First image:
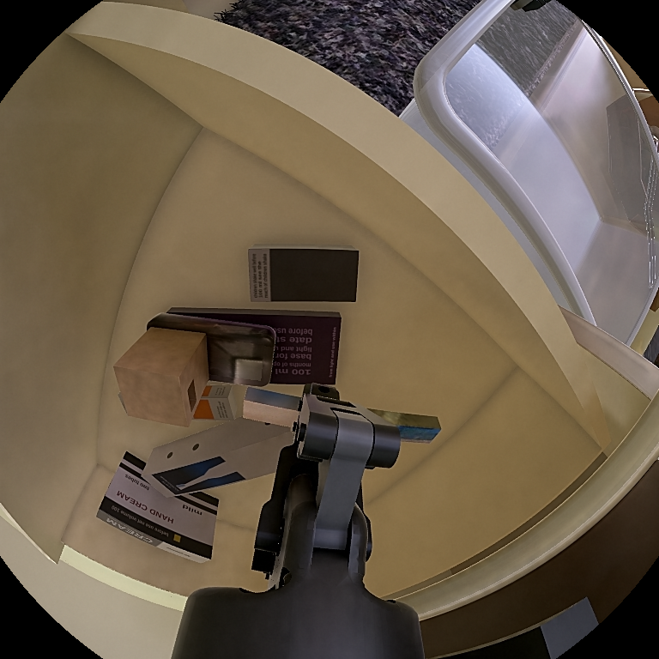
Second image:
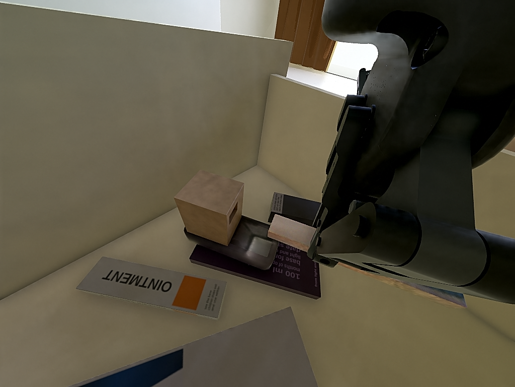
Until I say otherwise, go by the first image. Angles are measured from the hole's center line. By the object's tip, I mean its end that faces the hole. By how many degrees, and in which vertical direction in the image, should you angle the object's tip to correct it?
7° down
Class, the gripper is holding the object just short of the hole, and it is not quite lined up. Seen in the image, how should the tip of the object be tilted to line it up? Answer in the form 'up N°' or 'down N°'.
down 7°
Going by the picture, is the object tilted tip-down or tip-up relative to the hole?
tip-up
